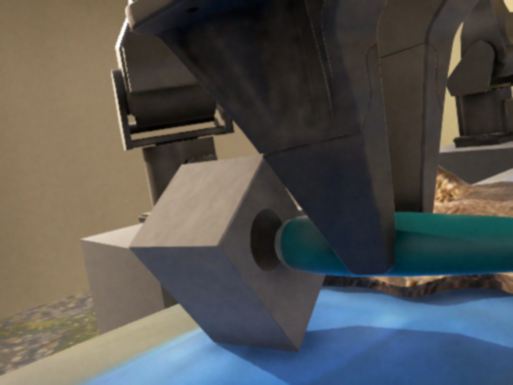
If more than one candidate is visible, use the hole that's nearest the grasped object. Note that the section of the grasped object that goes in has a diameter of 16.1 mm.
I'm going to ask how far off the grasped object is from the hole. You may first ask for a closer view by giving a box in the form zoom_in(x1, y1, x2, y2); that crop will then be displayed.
zoom_in(193, 65, 513, 385)
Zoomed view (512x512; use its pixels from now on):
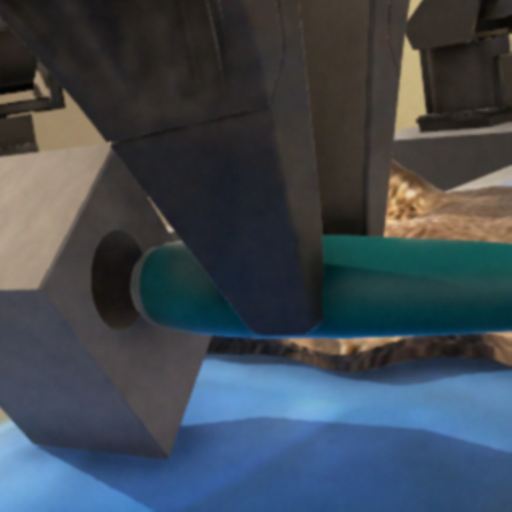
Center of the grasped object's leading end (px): (149, 285)
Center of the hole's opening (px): (120, 279)
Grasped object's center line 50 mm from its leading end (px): (430, 286)
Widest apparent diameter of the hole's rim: 101 px
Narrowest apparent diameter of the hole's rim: 56 px
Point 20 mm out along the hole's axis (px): (223, 277)
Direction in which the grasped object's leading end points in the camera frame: [-0.74, 0.06, 0.67]
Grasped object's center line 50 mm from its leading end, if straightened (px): (444, 281)
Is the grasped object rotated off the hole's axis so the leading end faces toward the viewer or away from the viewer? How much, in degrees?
Away, 7°
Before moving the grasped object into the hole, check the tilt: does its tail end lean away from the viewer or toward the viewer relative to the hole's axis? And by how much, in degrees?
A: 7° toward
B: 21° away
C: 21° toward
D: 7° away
A
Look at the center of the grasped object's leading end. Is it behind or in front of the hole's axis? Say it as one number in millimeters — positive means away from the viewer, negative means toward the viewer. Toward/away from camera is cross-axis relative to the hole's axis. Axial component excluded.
4.9
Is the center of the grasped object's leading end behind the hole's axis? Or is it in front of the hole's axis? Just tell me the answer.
Behind
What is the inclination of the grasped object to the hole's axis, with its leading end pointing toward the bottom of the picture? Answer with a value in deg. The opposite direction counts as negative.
-1
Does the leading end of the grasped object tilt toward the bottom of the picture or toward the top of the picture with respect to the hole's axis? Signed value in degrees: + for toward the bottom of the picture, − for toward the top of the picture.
-1
